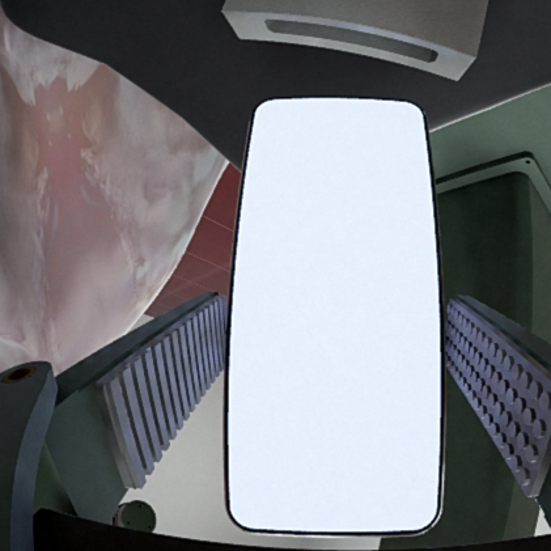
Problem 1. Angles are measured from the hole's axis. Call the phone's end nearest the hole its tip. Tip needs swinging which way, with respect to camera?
Toward the camera.
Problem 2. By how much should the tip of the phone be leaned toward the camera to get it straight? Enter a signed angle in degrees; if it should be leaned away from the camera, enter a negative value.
27°
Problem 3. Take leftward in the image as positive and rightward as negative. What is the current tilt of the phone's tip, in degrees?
9°
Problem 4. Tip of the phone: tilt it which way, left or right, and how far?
9° to the right
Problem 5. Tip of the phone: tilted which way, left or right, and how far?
9° to the left
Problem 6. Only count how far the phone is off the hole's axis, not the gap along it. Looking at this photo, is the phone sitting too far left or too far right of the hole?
It's sitting too far right.
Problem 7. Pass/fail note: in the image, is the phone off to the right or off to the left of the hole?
Off to the right
